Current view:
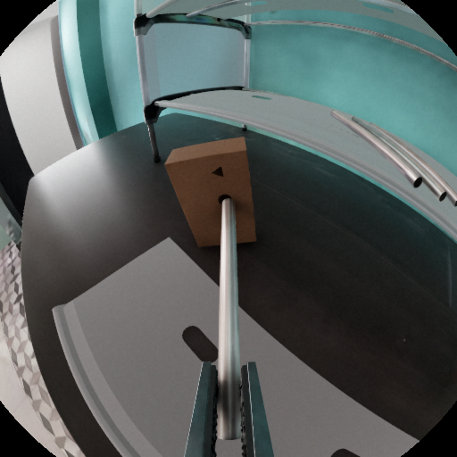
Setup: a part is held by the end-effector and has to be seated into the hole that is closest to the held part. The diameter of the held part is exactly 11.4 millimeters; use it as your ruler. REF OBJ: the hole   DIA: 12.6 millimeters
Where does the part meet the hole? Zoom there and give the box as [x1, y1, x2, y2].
[170, 170, 270, 270]
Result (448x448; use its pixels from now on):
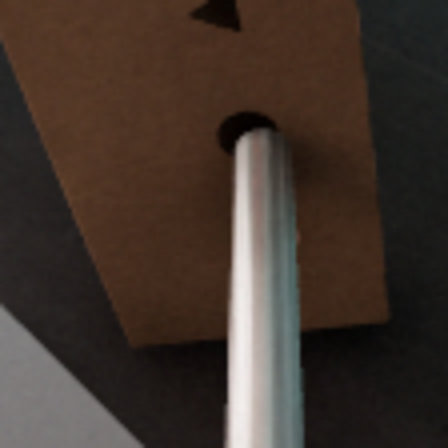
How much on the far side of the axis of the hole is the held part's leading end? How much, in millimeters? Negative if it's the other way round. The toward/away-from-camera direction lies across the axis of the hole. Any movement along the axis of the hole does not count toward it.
2.8
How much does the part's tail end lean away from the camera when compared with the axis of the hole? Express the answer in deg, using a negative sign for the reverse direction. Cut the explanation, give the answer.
-1.0
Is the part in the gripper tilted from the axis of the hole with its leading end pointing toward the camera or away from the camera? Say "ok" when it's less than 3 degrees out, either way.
ok
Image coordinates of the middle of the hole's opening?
[248, 136]
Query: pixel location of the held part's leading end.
[263, 150]
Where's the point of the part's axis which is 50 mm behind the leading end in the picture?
[264, 341]
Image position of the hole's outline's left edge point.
[216, 135]
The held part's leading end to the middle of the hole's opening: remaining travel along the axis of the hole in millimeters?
1.2 mm
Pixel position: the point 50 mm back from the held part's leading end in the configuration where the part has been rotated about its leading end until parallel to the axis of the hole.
[262, 344]
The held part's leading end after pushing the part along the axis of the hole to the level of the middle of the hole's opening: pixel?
[263, 147]
